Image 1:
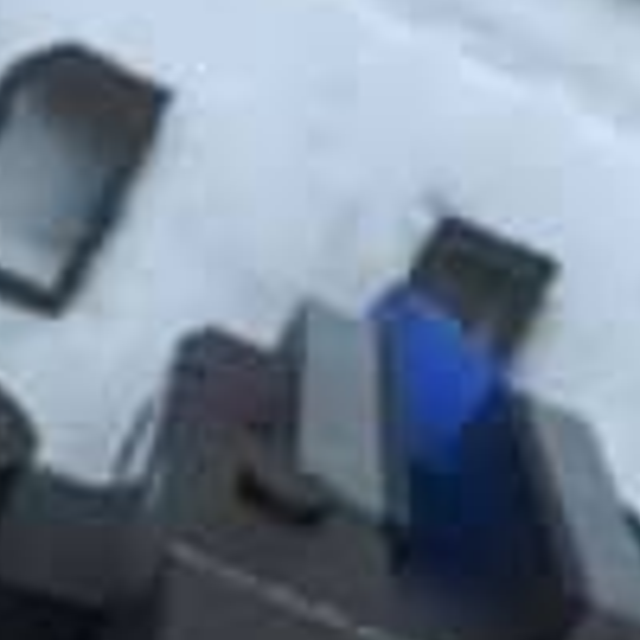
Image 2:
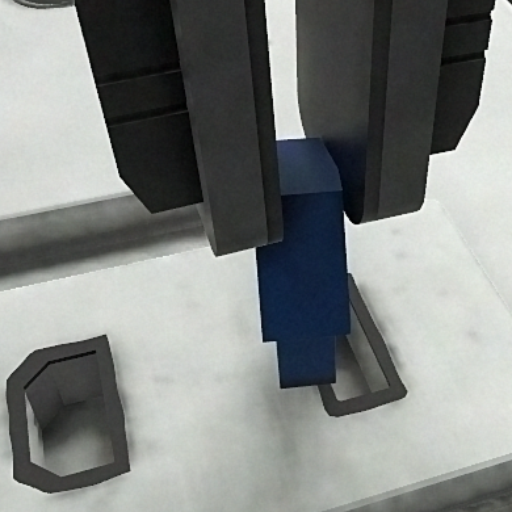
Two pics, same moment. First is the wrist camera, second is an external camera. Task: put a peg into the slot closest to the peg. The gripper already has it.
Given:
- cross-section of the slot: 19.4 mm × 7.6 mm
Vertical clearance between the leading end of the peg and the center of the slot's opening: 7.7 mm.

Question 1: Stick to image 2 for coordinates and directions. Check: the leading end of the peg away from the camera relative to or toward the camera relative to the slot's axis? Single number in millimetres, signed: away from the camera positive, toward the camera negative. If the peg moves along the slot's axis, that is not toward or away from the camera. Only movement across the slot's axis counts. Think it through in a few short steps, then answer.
Image 2: leading end at (301, 329), slot at (341, 340)
Image 1: leading end at (358, 386), slot at (437, 360)
Let g be the gap along the axis, d the offset away from image 2's camera, and s the offset to the right in image 2
s ≈ -5.3 mm
In image 2 it looks 1.3 mm out along the axis: 0.64 g + 0.77 d + 0.03 s = 1.3
In image 1 it looks 1.0 mm out along the axis: 0.34 g - 0.54 d + 0.77 s = 1.0
Solving: g = 7.7 mm, d = -4.5 mm
Answer: -4.5
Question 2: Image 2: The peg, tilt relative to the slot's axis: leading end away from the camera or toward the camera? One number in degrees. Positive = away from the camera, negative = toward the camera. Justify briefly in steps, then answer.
If it were straight, the peg would be seen about 41° from end-on
It's seen about 42° from end-on
Its tail end leans 42 - 41 = 1° away from the camera, so its leading end points toward the camera
Answer: -1
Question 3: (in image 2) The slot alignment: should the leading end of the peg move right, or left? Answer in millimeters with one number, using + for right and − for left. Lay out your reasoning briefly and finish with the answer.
Leading end at (301, 329), slot at (341, 340)
Gap along the axis ≈ 7.7 mm
Pushed straight in, it lands at (302, 367)
Its miss has a component of 39.1 px left
Scale that way ≈ 7.37 px/mm
Offset = 39.1 / 7.37 = 5.3 mm
Answer: +5.3
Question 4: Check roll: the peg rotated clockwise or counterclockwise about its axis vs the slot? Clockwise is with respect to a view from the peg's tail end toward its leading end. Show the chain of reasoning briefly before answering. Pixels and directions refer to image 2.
Across its leading end, its midline runs from (274, 331) to (327, 326)
Matched to the slot, that would run from (275, 335) to (326, 323)
So it's rolled about 12° clockwise
Answer: Clockwise
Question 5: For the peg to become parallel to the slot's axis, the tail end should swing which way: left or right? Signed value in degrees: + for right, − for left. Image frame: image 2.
+1
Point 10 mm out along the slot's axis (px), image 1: (445, 401)
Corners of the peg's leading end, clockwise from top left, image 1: (395, 278), (460, 326), (321, 491), (257, 445)
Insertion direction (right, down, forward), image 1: [0.02, -0.07, 1.00]
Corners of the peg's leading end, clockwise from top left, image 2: (270, 281), (319, 277), (336, 383), (280, 388)
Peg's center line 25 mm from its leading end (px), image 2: (293, 172)
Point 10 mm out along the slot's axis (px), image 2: (342, 290)
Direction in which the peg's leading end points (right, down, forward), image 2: [-0.02, 0.72, 0.69]
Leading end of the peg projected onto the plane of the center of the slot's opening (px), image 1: (356, 356)
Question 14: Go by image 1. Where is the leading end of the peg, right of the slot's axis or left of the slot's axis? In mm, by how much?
Left, 6.8 mm
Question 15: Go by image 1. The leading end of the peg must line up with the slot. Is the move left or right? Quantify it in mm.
Right, 6.8 mm
